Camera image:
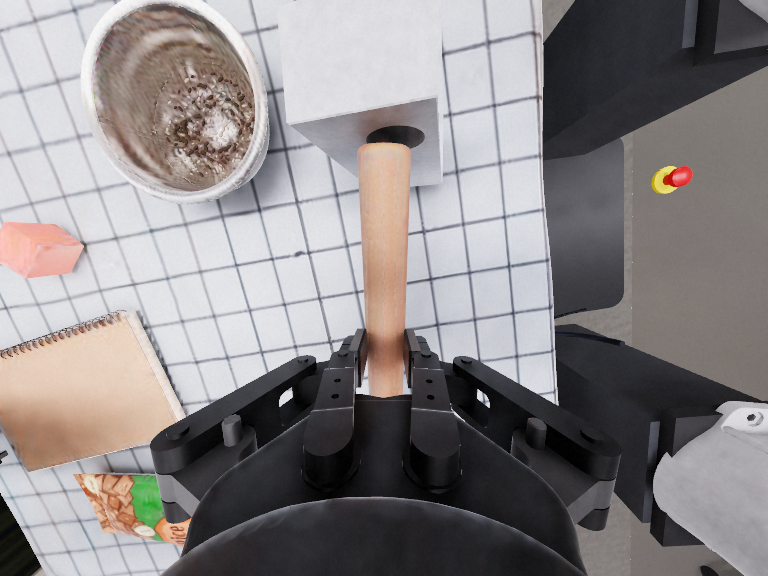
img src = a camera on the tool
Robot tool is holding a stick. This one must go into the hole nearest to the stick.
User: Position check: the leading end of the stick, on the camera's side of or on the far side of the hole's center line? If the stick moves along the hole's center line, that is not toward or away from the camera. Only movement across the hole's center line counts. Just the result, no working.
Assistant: camera's side

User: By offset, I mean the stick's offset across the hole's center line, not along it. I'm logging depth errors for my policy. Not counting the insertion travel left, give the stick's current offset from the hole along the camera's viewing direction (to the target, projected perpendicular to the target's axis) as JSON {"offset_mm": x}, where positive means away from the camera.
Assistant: {"offset_mm": -5}

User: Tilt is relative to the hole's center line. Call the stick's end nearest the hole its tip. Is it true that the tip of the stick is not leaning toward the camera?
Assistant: No

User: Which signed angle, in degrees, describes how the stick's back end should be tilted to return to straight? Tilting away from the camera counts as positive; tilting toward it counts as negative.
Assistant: -13°

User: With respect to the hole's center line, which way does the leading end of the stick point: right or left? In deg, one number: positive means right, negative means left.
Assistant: 1

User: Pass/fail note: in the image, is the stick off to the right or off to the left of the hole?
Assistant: Off to the left

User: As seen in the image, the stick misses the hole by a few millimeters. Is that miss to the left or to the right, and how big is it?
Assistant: To the left, 6 mm

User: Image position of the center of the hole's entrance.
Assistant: [395, 140]

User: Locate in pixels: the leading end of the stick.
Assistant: [383, 145]

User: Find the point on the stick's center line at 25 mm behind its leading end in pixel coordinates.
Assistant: [384, 199]

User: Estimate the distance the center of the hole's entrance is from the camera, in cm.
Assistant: 14.0 cm

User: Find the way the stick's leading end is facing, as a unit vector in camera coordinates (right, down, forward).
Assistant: [-0.01, -0.92, -0.39]

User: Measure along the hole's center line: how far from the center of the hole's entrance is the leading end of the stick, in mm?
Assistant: 5 mm

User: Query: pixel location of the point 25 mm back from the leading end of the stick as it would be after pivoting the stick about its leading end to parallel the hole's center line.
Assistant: [384, 198]

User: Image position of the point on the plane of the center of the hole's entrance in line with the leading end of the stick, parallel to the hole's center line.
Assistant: [383, 135]

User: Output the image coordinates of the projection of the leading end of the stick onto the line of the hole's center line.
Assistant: [395, 149]
